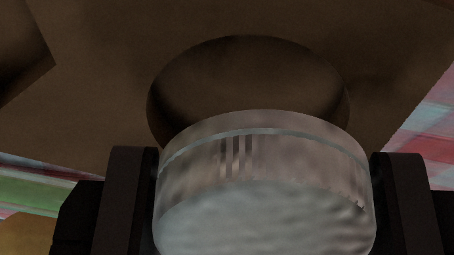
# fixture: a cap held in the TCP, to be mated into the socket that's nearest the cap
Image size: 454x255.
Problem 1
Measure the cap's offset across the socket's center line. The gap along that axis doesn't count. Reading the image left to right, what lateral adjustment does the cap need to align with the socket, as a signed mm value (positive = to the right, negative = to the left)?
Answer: -2.4 mm
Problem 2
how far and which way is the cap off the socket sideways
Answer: 2.4 mm right
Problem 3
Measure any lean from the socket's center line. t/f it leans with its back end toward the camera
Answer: false
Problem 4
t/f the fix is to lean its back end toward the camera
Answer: true
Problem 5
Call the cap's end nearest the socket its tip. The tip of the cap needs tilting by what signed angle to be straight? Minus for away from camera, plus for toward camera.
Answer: -6.1°
